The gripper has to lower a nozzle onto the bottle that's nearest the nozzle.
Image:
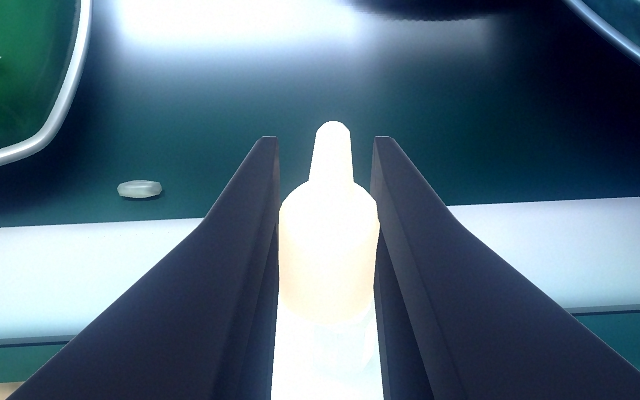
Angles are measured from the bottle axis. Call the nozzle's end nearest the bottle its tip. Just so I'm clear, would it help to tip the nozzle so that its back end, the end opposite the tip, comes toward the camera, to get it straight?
Yes
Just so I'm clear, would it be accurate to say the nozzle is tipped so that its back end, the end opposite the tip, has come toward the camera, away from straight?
No
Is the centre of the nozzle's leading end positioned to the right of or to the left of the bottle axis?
Left
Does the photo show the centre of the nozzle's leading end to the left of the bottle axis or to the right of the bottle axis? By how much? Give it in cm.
Left, 0.30 cm
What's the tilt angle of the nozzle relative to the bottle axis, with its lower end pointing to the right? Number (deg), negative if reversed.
1
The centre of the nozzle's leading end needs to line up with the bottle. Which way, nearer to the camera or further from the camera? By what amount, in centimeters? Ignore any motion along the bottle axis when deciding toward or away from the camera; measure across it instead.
Further, 0.02 cm
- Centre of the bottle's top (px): (342, 302)
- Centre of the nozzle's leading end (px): (326, 286)
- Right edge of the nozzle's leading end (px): (375, 287)
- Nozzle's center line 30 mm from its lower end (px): (326, 158)
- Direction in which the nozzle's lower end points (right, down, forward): [0.00, 0.71, 0.70]
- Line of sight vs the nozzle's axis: 39 degrees
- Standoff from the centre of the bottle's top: 0.56 cm
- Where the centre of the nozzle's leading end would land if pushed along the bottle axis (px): (326, 302)
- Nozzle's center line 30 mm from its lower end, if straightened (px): (329, 171)
